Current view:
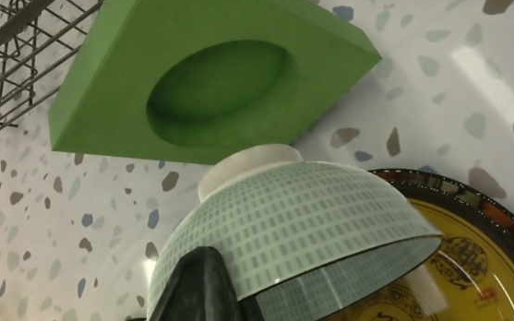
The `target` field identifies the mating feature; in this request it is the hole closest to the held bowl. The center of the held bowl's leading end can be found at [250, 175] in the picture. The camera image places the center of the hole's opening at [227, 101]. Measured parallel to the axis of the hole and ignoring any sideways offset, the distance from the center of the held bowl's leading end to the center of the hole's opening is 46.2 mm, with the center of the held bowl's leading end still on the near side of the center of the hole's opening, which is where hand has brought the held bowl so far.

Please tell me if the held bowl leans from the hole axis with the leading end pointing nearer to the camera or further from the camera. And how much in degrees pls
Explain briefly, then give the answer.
Leading end at [250, 175]
50 mm back along its center line: [294, 286]
If it were straight, that would be at [293, 286]
The difference has a component of 0.4 px nearer to the camera
At about 0.47 px/mm, that's 0.4 / 0.47 = 0.9 mm
Its rear end leans asin(0.9 / 50) = 1° that way, so its leading end points further from the camera
=> 1° further
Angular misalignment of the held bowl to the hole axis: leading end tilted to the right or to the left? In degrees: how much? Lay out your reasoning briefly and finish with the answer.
Leading end at [250, 175]
50 mm back along its center line: [294, 286]
If it were straight, that would be at [293, 286]
The difference has a component of 1.0 px to the right
At about 2.65 px/mm, that's 1.0 / 2.65 = 0.4 mm
Its rear end leans asin(0.4 / 50) = 0° that way
=> 0°
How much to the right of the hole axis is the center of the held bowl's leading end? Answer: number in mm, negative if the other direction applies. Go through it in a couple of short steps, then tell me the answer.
Leading end at [250, 175], hole at [227, 101]
Gap along the axis ≈ 46.2 mm
Pushed straight in, it lands at [220, 98]
Its miss has a component of 5.4 px to the left
Scale that way ≈ 1.98 px/mm
Offset = 5.4 / 1.98 = 2.7 mm
=> -2.7
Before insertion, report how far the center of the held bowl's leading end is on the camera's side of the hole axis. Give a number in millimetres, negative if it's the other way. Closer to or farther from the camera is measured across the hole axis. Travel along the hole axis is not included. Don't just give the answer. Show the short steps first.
Leading end at [250, 175], hole at [227, 101]
Gap along the axis ≈ 46.2 mm
Pushed straight in, it lands at [220, 98]
Its miss has a component of 6.0 px nearer to the camera
Scale that way ≈ 1.2 px/mm
Offset = 6.0 / 1.2 = 5.0 mm
=> 5.0
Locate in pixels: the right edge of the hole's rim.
[301, 73]
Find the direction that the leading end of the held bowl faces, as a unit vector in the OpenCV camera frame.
[-0.35, -0.78, 0.51]
